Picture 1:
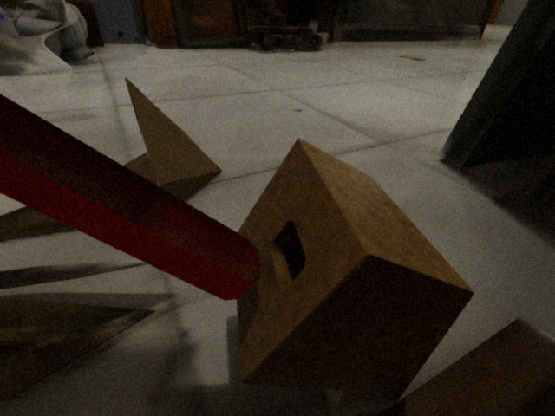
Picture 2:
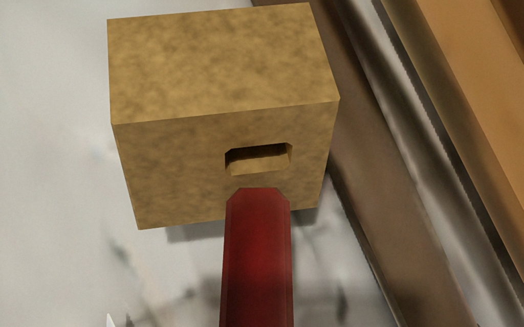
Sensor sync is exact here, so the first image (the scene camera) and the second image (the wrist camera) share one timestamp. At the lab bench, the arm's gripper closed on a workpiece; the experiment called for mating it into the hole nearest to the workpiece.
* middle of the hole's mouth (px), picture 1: [286, 253]
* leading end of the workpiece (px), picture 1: [251, 276]
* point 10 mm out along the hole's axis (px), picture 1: [260, 245]
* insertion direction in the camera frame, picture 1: [0.84, 0.33, 0.44]
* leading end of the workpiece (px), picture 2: [258, 197]
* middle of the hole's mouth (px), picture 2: [258, 159]
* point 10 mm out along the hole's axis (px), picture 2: [263, 184]
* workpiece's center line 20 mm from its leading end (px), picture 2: [257, 245]
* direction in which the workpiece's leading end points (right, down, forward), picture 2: [0.01, -0.73, 0.68]
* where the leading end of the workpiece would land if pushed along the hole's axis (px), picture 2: [255, 183]
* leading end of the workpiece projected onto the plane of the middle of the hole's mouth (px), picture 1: [265, 279]
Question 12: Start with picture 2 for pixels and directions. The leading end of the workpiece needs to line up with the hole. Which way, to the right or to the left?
right
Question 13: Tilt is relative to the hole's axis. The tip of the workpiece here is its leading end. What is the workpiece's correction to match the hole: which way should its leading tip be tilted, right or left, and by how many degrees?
Left, 10 degrees
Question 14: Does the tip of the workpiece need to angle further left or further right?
Further left
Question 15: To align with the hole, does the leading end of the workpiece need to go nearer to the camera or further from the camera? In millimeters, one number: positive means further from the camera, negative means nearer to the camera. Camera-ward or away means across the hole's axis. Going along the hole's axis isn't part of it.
-13.8
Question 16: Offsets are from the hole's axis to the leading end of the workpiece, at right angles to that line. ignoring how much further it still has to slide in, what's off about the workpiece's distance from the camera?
it's too far
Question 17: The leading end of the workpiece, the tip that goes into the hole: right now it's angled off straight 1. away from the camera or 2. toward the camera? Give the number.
1
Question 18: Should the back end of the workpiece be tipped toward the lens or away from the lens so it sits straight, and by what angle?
Away from the lens, 9°
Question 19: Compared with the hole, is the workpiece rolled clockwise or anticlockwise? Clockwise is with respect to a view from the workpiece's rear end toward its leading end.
anticlockwise
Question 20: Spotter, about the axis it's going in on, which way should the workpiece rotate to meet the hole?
Clockwise
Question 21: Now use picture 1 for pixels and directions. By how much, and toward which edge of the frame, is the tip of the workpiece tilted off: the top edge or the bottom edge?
13° toward the bottom edge
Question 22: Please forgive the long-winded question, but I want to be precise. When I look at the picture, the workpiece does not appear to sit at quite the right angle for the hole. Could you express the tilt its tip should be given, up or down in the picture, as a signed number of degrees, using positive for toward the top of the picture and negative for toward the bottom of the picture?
+13°
